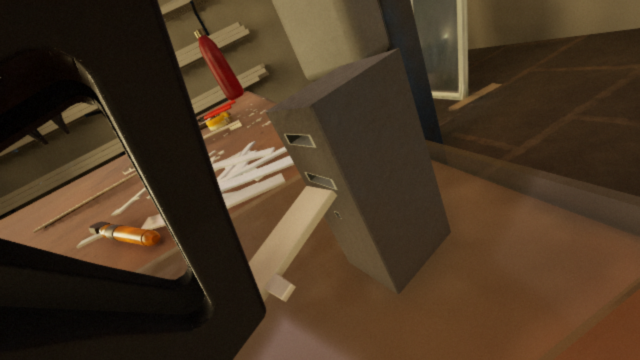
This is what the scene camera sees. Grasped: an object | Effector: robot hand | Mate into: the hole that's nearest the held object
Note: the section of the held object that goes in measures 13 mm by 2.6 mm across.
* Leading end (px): (321, 189)
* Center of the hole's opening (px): (319, 180)
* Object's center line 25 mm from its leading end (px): (271, 259)
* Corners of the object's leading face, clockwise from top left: (306, 184), (332, 190), (337, 195), (311, 189)
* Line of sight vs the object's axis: 72 degrees
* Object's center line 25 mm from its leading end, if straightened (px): (255, 243)

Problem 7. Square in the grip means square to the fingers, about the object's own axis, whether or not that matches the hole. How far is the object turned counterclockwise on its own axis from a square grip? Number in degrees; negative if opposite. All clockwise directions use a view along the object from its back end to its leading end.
1

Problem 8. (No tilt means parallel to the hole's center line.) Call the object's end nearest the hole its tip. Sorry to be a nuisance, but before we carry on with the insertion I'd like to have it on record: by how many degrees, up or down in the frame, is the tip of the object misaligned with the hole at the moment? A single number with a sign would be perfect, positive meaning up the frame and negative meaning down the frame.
+14°

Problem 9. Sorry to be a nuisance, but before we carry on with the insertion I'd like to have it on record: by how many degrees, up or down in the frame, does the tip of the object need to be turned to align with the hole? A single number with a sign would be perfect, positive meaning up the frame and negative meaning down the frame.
-14°

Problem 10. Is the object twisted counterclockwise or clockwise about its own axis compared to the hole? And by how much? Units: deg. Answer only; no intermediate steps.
Clockwise, 1 degree
